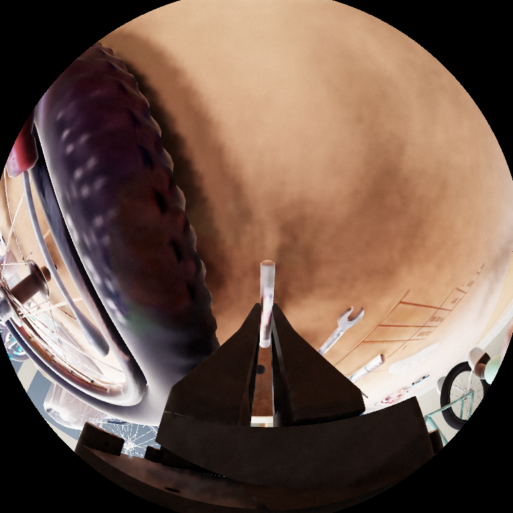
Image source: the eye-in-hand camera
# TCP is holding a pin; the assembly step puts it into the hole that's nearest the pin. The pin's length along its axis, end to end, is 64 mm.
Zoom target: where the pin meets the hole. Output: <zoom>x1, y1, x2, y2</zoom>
<zoom>210, 290, 310, 390</zoom>
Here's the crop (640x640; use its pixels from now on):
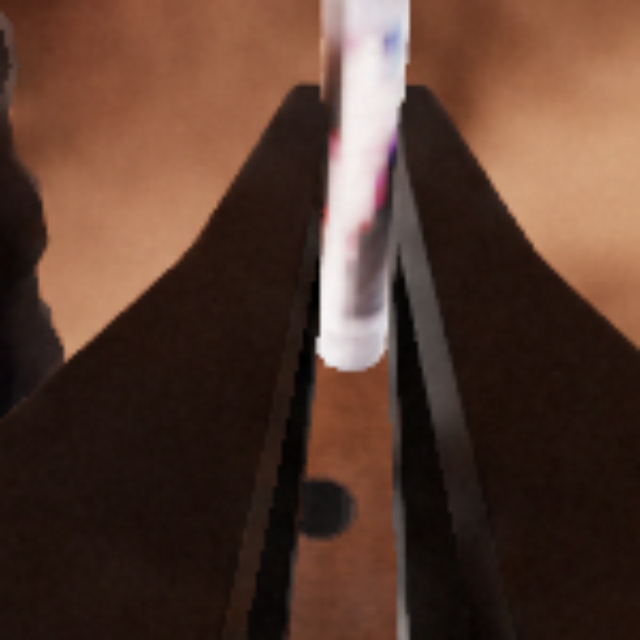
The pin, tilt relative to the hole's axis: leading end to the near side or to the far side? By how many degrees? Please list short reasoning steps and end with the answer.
If it were straight, the pin would be seen about 31° from end-on
It's seen about 38° from end-on
Its back end leans 38 - 31 = 7° to the far side, so its leading end points to the near side
=> 7 degrees to the near side
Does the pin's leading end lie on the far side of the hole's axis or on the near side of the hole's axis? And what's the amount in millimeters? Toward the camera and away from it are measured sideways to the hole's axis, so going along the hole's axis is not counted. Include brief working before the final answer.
Leading end at [350, 350], hole at [319, 508]
Gap along the axis ≈ 25.4 mm
Pushed straight in, it lands at [341, 447]
Its miss has a component of 61.9 px to the far side
Scale that way ≈ 7.01 px/mm
Offset = 61.9 / 7.01 = 8.8 mm
=> 8.8 mm to the far side
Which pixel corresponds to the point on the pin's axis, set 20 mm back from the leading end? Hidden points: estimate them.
[356, 226]
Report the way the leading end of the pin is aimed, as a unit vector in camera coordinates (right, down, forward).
[0.00, 0.91, 0.42]
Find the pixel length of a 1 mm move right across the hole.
8.3
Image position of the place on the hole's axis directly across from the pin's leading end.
[325, 418]
